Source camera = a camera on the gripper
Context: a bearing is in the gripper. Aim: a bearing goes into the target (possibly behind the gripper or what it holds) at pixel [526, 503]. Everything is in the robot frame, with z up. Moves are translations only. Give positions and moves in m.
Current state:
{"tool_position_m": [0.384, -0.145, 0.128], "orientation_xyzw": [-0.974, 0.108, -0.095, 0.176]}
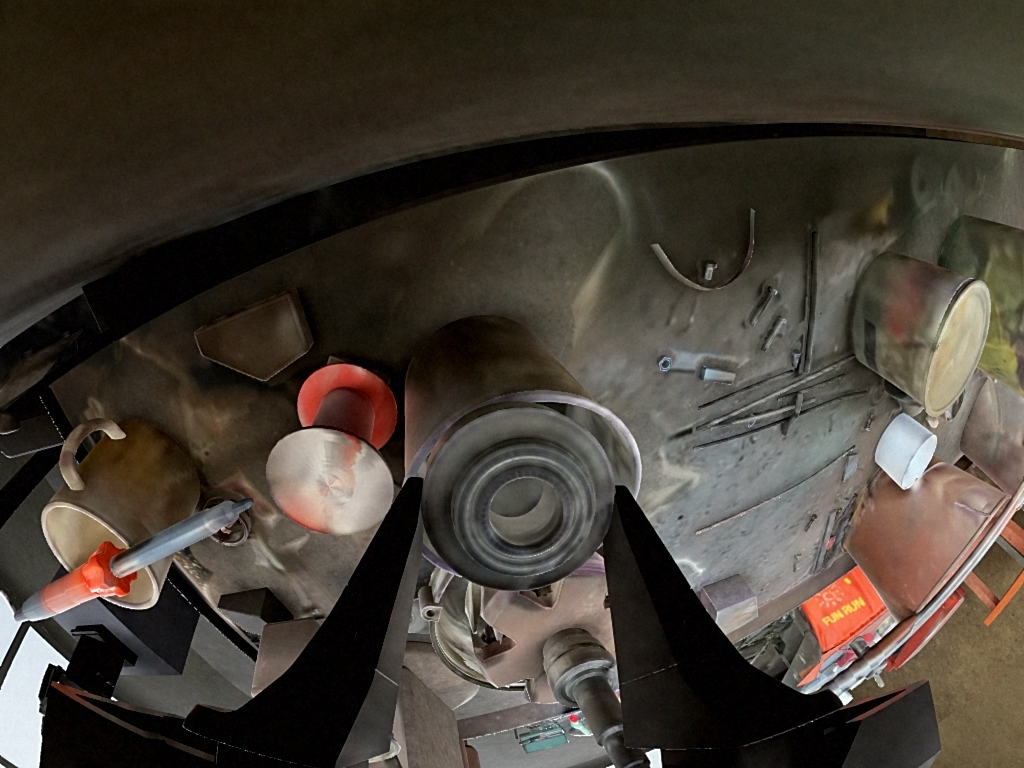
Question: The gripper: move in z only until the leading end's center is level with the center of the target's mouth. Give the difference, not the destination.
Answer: [0.000, 0.000, -0.020]
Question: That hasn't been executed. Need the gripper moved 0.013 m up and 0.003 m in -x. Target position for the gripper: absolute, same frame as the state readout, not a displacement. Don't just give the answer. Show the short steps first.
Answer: Now at [0.384, -0.145, 0.128]
Move by [-0.003, 0.000, 0.013]
x: 0.384 - 0.003 = 0.381
y: -0.145 + 0.000 = -0.145
z: 0.128 + 0.013 = 0.141
Final answer: [0.381, -0.145, 0.141]
